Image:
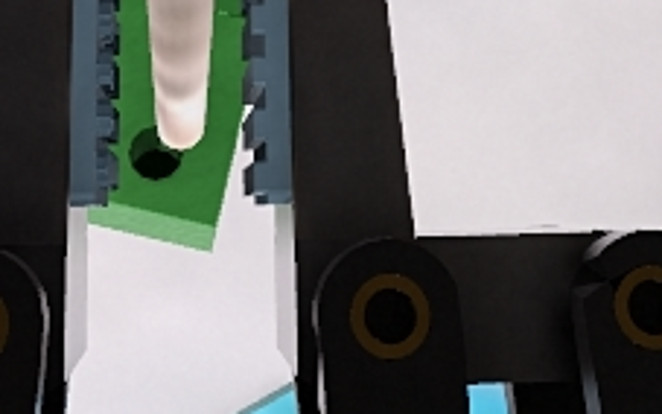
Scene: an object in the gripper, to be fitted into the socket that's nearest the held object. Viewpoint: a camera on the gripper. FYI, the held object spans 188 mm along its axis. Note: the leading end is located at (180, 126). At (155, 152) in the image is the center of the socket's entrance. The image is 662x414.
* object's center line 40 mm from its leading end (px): (180, 38)
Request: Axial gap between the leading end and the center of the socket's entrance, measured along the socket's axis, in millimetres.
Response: Can't tell exactly from nearly end-on: about 22 to 53 mm. A side view would help.
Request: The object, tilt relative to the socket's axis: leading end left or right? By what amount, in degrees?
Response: right, 1°
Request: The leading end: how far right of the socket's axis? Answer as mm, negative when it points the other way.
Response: 4.8
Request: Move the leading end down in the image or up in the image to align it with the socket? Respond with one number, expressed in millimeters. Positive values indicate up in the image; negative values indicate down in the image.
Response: 2.7
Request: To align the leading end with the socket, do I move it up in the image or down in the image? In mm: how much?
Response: up, 2.7 mm
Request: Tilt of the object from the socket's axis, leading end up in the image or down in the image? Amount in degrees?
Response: down, 6°
